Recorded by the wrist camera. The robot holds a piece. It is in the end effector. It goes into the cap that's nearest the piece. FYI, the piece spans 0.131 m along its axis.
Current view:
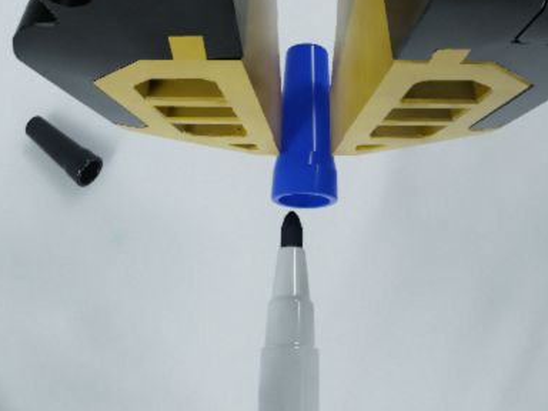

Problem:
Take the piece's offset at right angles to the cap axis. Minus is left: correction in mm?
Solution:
2.5 mm

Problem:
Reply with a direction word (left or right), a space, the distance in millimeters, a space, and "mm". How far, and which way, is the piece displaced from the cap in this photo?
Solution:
left 2.5 mm

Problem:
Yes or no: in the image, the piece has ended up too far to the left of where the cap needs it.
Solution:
Yes

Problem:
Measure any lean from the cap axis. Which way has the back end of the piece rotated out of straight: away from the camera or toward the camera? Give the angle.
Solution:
Toward the camera, 9°

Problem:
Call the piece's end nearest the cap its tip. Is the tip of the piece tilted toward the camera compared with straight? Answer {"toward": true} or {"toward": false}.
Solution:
{"toward": false}

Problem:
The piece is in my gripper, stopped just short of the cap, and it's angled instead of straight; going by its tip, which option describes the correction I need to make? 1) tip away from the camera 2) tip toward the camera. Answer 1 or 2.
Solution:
2

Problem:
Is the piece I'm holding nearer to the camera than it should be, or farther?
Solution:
It's farther than it should be.

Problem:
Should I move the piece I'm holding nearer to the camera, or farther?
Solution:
I should move it nearer.
